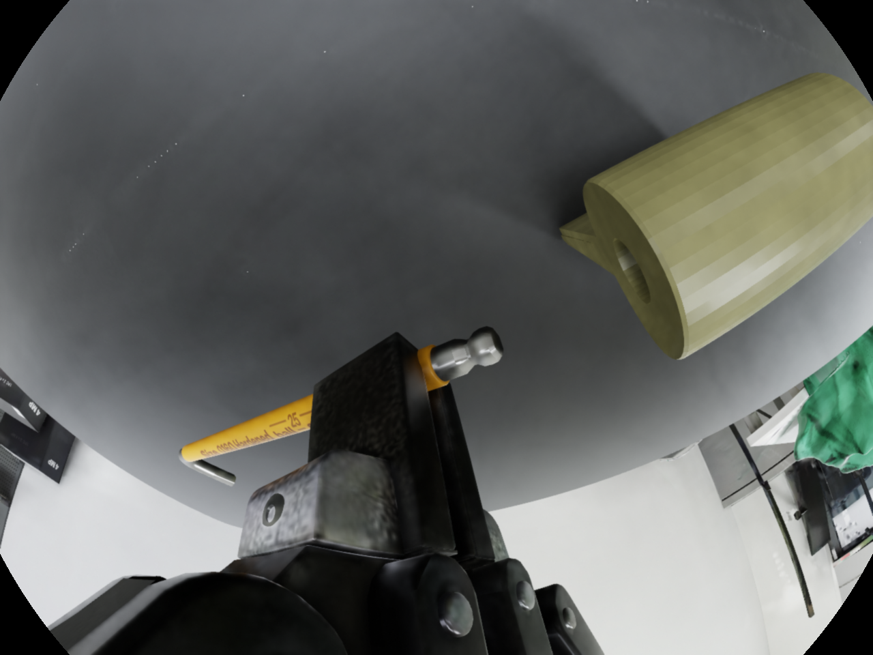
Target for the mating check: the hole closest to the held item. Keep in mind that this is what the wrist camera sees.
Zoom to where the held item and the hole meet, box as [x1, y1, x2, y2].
[390, 170, 710, 490]
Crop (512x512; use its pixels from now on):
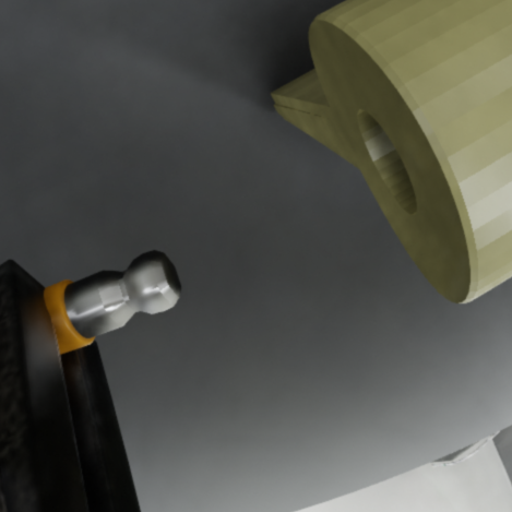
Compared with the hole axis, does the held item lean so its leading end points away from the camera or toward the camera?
Toward
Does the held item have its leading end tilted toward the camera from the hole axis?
Yes
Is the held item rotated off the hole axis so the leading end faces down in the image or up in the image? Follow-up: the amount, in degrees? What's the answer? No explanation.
Down, 5°
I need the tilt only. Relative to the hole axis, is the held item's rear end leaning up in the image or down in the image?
Up
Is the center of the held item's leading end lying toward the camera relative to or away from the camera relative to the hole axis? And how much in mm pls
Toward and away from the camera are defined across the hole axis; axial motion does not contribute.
Away, 3 mm
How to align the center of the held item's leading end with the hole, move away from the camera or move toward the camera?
Toward
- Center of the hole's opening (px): (386, 162)
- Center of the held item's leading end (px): (172, 274)
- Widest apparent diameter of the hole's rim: 118 px
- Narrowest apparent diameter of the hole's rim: 26 px
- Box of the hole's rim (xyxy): [357, 109, 416, 214]
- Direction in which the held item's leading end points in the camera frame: [0.83, -0.37, -0.41]
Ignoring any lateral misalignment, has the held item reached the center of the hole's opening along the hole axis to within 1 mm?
No
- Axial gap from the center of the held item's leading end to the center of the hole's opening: 24 mm
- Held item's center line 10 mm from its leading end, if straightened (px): (91, 315)
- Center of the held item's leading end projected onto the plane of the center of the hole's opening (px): (379, 164)
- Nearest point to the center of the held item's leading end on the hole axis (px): (167, 279)
